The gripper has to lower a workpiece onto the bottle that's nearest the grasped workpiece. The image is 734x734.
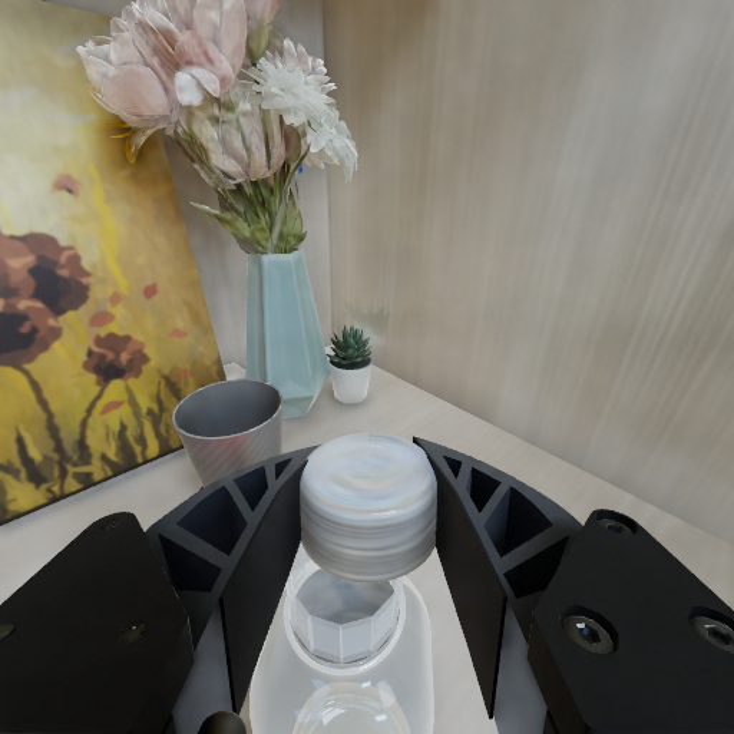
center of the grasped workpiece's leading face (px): (369, 523)
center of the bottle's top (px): (344, 564)
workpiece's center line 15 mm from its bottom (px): (368, 481)
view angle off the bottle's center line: 33 degrees
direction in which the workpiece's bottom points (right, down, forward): [0.01, 0.94, 0.33]
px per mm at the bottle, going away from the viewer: 3.2
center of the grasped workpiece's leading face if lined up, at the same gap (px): (343, 543)
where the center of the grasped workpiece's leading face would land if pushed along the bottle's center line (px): (368, 544)

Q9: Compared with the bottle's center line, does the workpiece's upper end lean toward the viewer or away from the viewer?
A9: away

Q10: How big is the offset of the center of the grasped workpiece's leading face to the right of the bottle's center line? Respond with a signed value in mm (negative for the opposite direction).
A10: 7.3

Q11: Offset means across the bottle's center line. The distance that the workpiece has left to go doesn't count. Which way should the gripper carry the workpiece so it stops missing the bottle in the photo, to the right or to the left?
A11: It should carry it to the left.

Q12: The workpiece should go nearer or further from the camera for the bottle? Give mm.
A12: Nearer, 6.4 mm.

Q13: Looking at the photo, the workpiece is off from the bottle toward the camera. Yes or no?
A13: No
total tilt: 9 degrees
